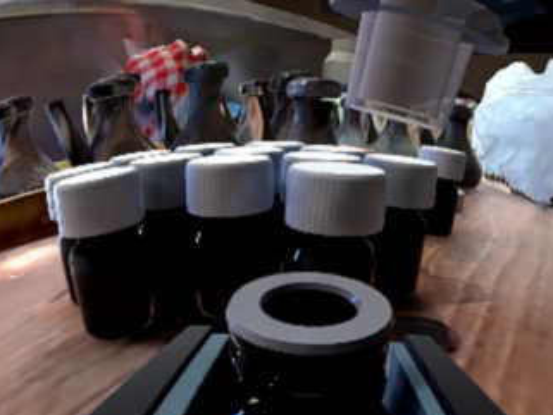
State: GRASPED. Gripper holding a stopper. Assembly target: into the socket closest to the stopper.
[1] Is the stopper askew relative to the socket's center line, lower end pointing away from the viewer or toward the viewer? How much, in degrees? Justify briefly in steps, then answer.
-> If it were straight, the stopper would be seen about 90° from end-on
It's seen about 87° from end-on
Its upper end leans 90 - 87 = 3° toward the viewer, so its lower end points away from the viewer
Answer: 3 deg away

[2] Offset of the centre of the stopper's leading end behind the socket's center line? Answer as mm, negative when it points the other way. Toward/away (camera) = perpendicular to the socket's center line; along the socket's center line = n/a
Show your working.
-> Lower end at [394, 117], socket at [310, 302]
Gap along the axis ≈ 21.1 mm
Pushed straight in, it lands at [373, 303]
Its miss has a component of 4.6 px away from the viewer
Scale that way ≈ 3.71 px/mm
Offset = 4.6 / 3.71 = 1.2 mm
Answer: 1.2

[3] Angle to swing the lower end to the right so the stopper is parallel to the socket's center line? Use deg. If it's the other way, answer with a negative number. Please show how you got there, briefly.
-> Lower end at [394, 117]
10 mm back along its center line: [418, 26]
If it were straight, that would be at [402, 24]
The difference has a component of 15.5 px to the right
At about 10.69 px/mm, that's 15.5 / 10.69 = 1.4 mm
Its upper end leans asin(1.4 / 10) = 8° that way, so its lower end points to the left
Answer: 8

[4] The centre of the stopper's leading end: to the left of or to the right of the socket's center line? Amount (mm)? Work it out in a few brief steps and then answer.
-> Lower end at [394, 117], socket at [310, 302]
Gap along the axis ≈ 21.1 mm
Pushed straight in, it lands at [373, 303]
Its miss has a component of 63.3 px to the right
Scale that way ≈ 8.79 px/mm
Offset = 63.3 / 8.79 = 7.2 mm
Answer: 7.2 mm right

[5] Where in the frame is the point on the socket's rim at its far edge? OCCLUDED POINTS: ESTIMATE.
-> [315, 283]

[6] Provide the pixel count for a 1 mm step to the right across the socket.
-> 8.8

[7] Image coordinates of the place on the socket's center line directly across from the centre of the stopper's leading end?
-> [320, 111]
